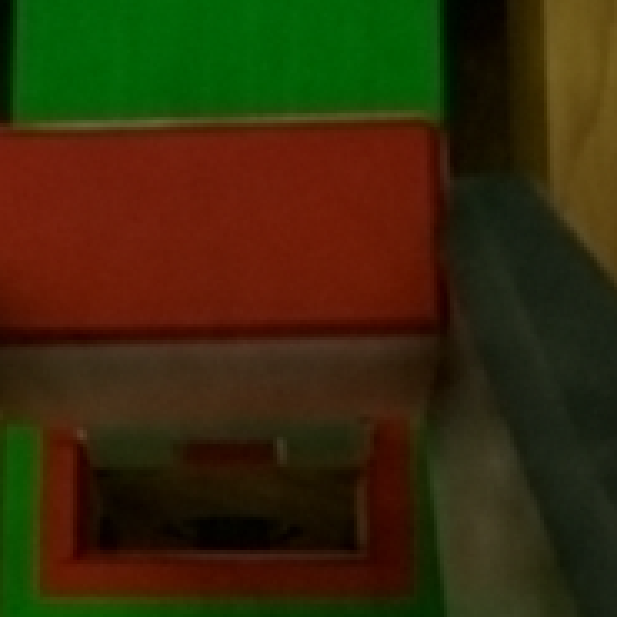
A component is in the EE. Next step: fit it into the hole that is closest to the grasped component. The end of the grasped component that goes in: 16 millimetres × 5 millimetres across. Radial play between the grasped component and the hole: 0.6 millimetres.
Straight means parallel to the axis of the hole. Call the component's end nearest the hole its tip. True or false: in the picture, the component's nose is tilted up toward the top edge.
True
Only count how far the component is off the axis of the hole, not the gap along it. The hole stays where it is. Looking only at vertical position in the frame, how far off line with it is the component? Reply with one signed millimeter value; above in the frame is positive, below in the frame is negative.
+2 mm
